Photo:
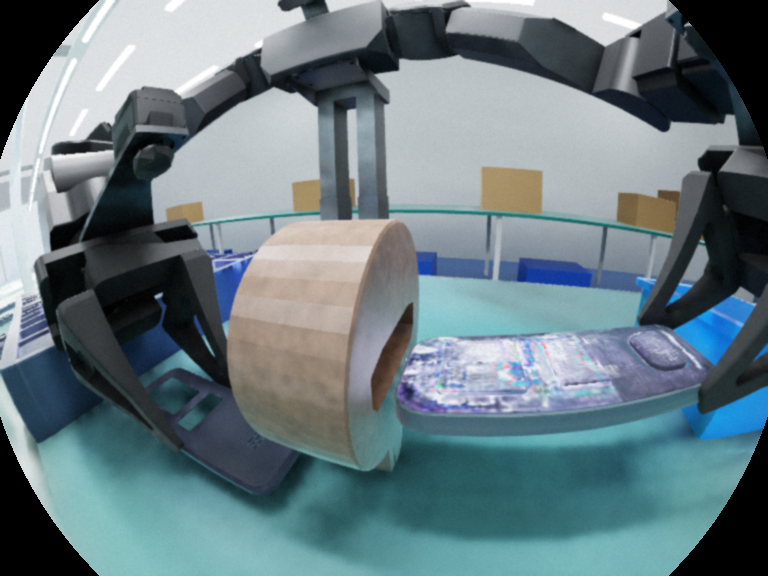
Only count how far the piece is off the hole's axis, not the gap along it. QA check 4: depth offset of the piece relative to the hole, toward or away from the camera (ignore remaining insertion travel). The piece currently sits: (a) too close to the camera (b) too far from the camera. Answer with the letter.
b

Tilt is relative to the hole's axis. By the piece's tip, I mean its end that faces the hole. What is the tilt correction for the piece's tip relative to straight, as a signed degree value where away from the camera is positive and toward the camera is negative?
-2°

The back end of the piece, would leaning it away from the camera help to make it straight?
Yes

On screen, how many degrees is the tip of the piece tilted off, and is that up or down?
6°, down

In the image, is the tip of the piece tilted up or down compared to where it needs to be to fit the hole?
down

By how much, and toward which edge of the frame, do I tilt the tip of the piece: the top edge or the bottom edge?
6° toward the top edge

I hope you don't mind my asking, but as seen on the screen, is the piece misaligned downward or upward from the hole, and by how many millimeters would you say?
Downward, 10 mm
